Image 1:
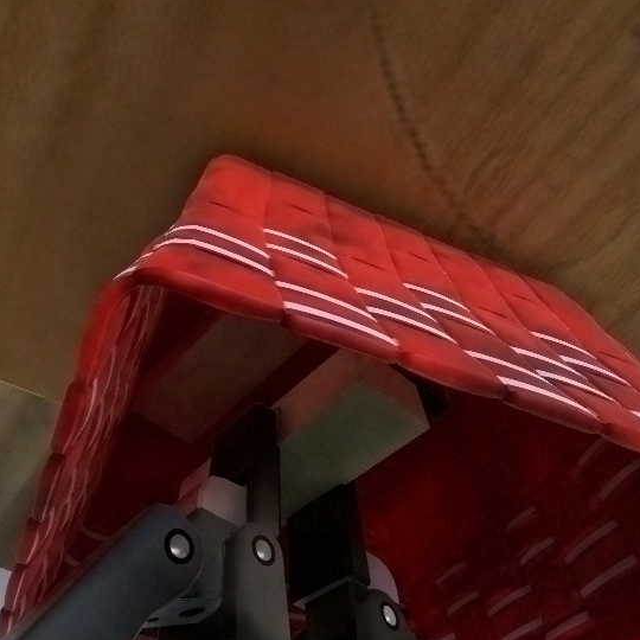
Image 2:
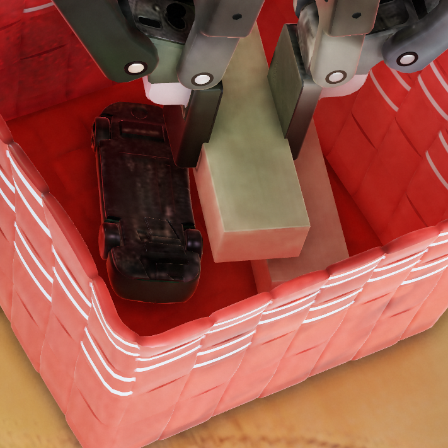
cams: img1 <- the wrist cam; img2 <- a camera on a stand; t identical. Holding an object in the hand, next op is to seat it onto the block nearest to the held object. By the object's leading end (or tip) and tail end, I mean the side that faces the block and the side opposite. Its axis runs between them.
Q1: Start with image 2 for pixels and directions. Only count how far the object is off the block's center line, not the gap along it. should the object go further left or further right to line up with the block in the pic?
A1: further right
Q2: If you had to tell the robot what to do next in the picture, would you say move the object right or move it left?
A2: I'd say move it right.
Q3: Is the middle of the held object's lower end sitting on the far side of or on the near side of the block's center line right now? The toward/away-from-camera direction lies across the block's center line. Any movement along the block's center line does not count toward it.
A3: Near side
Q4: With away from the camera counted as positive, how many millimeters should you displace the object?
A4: 13.0 mm
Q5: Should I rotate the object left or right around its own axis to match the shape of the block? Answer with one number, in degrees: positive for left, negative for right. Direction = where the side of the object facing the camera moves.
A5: 1
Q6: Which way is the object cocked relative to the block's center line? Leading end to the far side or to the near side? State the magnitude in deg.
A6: 0°
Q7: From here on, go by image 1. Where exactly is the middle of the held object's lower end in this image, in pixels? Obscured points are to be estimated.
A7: (288, 437)
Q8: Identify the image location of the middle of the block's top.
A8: (227, 364)
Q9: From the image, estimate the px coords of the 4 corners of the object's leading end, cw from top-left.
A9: (181, 481), (352, 337), (416, 384), (240, 512)
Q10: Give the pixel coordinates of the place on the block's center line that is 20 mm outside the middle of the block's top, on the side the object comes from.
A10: (221, 411)
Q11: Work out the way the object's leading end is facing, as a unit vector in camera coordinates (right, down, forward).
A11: [0.03, -0.55, 0.84]
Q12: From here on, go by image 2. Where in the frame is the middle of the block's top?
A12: (287, 172)
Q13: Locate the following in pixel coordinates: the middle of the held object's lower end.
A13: (229, 147)
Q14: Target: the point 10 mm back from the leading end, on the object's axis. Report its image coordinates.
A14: (235, 126)
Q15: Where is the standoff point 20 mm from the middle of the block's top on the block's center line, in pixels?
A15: (302, 131)
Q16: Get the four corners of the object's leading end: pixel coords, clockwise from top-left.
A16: (163, 44), (243, 42), (299, 257), (214, 263)
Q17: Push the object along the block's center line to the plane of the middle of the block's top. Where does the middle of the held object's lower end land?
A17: (217, 184)
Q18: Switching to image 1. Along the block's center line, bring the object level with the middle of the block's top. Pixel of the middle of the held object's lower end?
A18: (287, 393)
